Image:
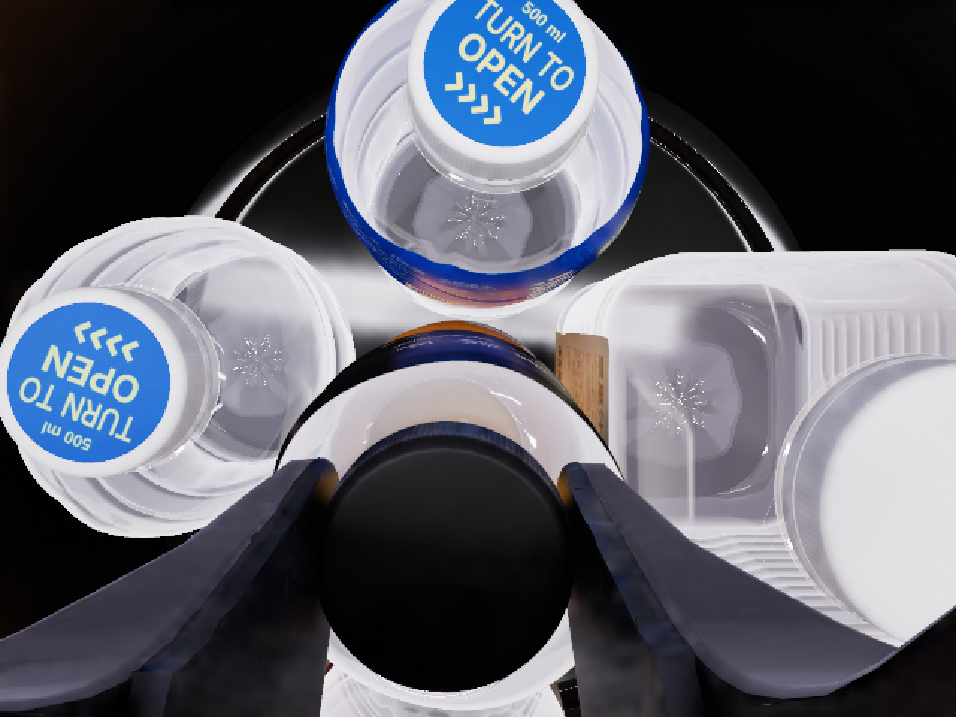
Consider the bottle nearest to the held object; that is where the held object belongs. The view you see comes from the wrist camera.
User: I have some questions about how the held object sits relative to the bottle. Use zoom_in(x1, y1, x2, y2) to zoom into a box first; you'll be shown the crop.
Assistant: zoom_in(190, 227, 680, 717)
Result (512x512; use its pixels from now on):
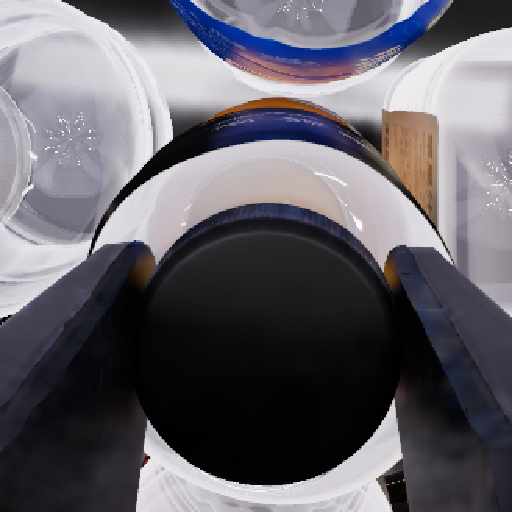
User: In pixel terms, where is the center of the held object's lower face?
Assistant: (268, 330)
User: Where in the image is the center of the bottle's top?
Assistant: (260, 394)
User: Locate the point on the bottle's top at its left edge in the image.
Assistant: (156, 394)
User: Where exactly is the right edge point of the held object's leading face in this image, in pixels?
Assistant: (397, 330)
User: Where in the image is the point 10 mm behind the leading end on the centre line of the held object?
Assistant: (266, 352)
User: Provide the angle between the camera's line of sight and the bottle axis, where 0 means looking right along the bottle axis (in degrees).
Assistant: 14 deg
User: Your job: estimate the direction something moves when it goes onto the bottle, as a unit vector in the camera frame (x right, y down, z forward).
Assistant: [0.00, -0.02, 1.00]
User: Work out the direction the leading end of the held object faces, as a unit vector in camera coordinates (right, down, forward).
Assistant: [0.00, -0.07, 1.00]
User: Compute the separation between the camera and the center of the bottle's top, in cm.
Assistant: 14.8 cm
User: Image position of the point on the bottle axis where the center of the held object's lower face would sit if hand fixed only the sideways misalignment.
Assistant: (259, 402)
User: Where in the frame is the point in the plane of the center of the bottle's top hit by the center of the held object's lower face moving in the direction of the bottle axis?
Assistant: (269, 324)
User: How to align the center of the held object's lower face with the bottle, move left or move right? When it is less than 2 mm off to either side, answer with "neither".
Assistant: neither
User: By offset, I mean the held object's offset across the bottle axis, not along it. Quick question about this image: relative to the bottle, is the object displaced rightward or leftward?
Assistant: It's displaced rightward.
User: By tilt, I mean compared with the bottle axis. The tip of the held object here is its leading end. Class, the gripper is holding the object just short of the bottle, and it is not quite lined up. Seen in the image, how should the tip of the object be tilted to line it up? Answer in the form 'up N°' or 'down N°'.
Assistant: down 3°
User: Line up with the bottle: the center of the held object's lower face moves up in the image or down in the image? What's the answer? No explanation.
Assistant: Down
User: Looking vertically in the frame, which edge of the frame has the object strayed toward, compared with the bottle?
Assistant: The top edge
